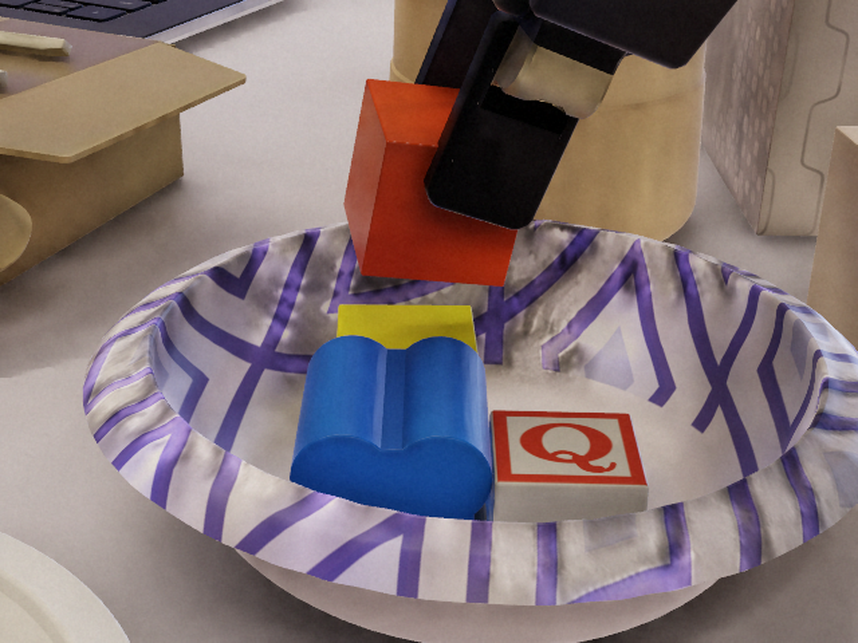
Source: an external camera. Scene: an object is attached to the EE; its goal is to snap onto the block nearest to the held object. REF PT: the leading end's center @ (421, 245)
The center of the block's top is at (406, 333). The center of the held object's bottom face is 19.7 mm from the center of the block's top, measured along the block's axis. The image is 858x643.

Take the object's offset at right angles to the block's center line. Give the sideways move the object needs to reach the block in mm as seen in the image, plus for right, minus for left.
-2.7 mm
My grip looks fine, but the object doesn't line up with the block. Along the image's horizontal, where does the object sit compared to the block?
To the right of it.
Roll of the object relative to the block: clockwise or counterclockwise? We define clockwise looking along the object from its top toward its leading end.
Counterclockwise
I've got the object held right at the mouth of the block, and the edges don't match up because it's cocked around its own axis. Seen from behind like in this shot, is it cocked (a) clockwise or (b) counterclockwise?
b
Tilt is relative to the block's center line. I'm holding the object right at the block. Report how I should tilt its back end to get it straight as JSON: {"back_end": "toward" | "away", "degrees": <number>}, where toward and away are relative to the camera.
{"back_end": "away", "degrees": 6}
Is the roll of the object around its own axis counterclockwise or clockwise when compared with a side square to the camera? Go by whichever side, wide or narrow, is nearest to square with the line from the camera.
Counterclockwise
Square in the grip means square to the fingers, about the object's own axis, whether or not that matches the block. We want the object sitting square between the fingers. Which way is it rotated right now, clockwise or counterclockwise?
Right now it's rotated counterclockwise, by 2°.
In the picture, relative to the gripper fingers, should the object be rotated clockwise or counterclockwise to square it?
It should be rotated clockwise.
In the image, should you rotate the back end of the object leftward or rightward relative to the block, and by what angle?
Leftward, 10°
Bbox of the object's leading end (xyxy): [342, 204, 503, 287]
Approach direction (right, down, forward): [-0.02, 0.90, 0.44]
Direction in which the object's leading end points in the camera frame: [-0.19, 0.84, 0.51]
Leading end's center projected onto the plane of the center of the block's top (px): (419, 331)
